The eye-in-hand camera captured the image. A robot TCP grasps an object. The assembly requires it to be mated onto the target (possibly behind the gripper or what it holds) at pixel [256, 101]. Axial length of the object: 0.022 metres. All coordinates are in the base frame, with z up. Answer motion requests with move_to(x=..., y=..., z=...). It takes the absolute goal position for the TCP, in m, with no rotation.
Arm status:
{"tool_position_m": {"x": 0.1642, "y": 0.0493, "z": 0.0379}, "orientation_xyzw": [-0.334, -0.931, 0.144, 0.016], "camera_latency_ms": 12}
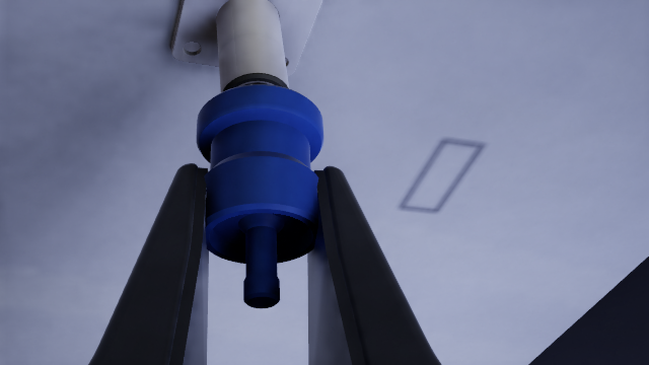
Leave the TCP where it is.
move_to(x=0.1642, y=0.0493, z=0.0379)

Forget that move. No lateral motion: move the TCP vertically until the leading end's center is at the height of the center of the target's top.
move_to(x=0.1642, y=0.0493, z=0.0315)
